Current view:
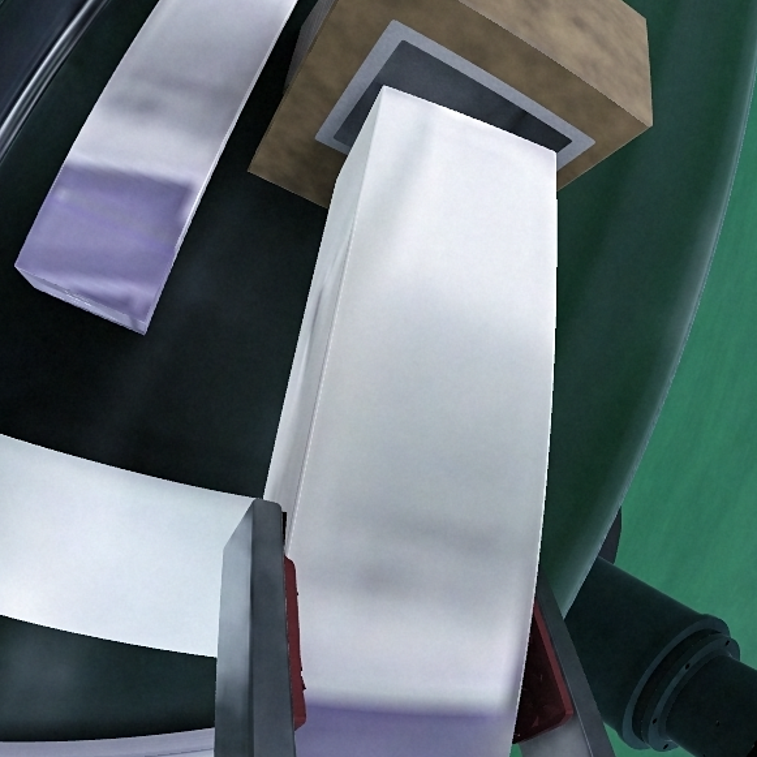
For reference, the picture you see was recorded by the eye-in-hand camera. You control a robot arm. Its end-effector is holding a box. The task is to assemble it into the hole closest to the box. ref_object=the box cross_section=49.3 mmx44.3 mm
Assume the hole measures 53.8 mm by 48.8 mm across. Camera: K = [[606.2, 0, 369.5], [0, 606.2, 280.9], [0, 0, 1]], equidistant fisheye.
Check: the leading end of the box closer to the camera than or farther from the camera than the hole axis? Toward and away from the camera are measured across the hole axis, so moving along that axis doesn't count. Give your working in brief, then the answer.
Leading end at (439, 166), hole at (446, 137)
Gap along the axis ≈ 9.3 mm
Pushed straight in, it lands at (446, 142)
Its miss has a component of 4.8 px farther from the camera
Scale that way ≈ 2.26 px/mm
Offset = 4.8 / 2.26 = 2.1 mm
Answer: Farther
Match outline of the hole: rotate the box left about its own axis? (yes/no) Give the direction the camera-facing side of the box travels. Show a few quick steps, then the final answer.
Across its leading end, its midline runs from (357, 137) to (516, 194)
Matched to the hole, that would run from (360, 131) to (511, 199)
So it's rolled about 7° left
Answer: No
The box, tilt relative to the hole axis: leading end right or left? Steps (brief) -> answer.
Leading end at (439, 166)
50 mm back along its center line: (418, 328)
If it were straight, that would be at (396, 325)
The difference has a component of 21.1 px right
At about 4.18 px/mm, that's 21.1 / 4.18 = 5.0 mm
Its tail end leans asin(5.0 / 50) = 6° that way, so its leading end points left
Answer: Left
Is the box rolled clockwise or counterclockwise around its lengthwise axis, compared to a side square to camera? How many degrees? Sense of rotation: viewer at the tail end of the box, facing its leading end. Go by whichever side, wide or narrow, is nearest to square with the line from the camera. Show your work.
Across its leading end, its midline runs from (357, 137) to (516, 194)
Square to the camera, that would run from (353, 155) to (526, 178)
So it's rolled about 19° clockwise
Answer: 19° clockwise
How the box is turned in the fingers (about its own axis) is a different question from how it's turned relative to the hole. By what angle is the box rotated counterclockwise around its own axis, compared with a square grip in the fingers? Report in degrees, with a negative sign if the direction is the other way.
+10
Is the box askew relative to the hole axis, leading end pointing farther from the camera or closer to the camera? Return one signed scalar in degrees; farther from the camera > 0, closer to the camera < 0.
+1
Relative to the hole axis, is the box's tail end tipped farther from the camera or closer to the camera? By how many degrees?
1° closer
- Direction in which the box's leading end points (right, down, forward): [0.16, -0.87, 0.47]
